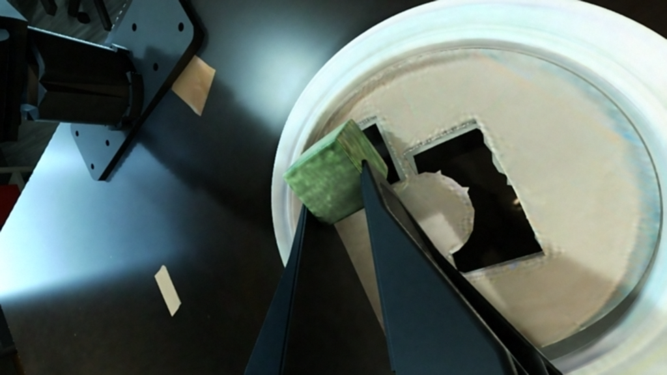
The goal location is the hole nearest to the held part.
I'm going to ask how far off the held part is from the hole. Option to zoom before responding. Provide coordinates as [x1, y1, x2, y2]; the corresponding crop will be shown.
[280, 60, 440, 220]
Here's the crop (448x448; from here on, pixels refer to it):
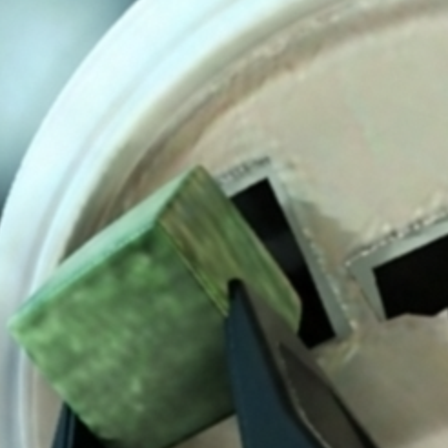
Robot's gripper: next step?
Swing the held part's rear end 21 degrees toward the top of the picture and 9 degrees further from the camera, pivoting on its leading end. Turn it 4 degrees clockwise, as seen from its rear end. Shift the held part 3 mm toward the bottom of the picture and 2 mm nearer to the camera. Then slide it straight in.
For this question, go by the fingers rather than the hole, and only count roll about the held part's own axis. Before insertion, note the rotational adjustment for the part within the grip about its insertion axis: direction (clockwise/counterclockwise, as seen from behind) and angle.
Counterclockwise, 2°
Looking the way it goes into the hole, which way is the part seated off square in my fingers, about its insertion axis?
Clockwise
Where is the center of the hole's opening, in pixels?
[219, 290]
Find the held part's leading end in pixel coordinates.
[184, 278]
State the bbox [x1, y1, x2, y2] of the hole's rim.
[101, 151, 354, 416]
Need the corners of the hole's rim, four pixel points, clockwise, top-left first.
[101, 252], [265, 151], [354, 334], [177, 416]
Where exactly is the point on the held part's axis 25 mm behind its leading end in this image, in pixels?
[147, 343]
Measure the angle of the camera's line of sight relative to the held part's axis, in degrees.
25 degrees
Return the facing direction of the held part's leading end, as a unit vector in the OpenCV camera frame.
[0.25, -0.46, 0.85]
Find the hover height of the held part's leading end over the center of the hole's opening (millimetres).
9 mm
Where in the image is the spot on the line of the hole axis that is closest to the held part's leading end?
[198, 293]
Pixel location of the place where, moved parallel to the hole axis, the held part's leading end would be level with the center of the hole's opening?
[205, 276]
